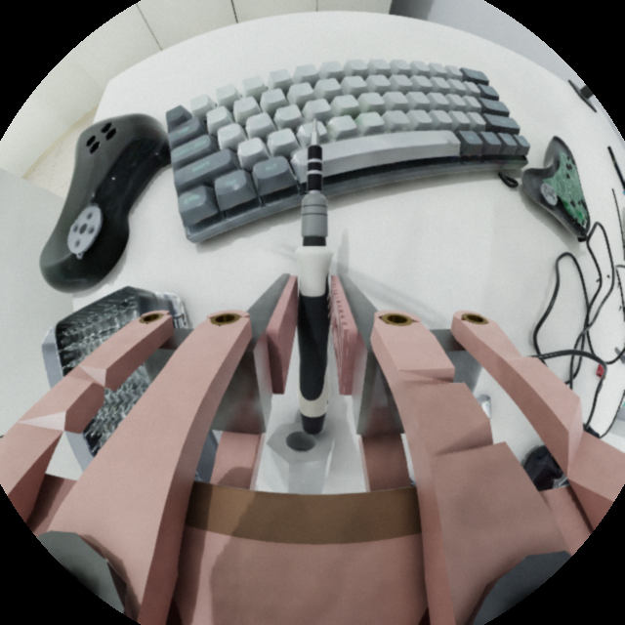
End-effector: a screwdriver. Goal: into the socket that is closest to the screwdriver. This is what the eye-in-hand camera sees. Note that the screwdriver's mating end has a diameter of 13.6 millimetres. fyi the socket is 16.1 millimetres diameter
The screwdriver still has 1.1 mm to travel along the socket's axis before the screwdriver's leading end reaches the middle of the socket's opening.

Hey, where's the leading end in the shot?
(313, 430)
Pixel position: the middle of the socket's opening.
(301, 440)
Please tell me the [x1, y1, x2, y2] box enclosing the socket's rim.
[285, 431, 316, 451]
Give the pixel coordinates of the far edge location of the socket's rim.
(302, 431)
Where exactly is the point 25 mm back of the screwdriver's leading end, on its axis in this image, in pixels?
(313, 393)
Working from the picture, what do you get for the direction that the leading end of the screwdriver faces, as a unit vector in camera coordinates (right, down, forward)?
[-0.01, 0.97, 0.23]
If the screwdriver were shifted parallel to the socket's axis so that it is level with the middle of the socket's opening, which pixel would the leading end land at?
(312, 432)
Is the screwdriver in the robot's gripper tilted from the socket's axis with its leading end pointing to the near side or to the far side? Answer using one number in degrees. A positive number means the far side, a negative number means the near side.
1.4
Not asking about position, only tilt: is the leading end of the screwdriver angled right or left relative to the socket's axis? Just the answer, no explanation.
right
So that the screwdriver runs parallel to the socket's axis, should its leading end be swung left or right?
left
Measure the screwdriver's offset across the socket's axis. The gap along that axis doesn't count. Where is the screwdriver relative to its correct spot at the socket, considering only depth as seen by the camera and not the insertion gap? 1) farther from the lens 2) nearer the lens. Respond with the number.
1
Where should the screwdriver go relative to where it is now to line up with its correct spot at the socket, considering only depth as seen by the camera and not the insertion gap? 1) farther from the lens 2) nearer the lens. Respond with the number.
2
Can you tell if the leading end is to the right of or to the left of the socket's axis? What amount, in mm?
5.8 mm right
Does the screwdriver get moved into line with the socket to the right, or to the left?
left
